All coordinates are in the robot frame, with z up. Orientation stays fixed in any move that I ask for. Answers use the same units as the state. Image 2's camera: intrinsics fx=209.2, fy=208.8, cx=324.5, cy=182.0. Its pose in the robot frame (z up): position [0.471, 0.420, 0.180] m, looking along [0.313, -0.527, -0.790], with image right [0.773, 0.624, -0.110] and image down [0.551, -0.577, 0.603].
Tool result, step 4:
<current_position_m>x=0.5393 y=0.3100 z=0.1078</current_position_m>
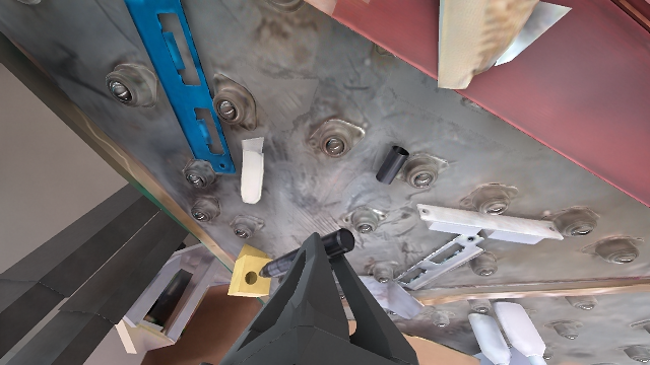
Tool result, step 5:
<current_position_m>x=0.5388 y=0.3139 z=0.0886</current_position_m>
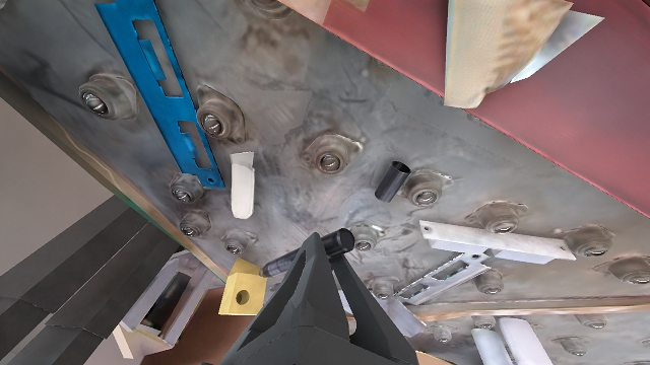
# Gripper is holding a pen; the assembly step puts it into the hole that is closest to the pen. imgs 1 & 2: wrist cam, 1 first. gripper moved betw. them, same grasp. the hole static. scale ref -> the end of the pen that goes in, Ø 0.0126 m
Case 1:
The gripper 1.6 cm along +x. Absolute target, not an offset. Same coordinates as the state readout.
x=0.5548 y=0.3139 z=0.0886
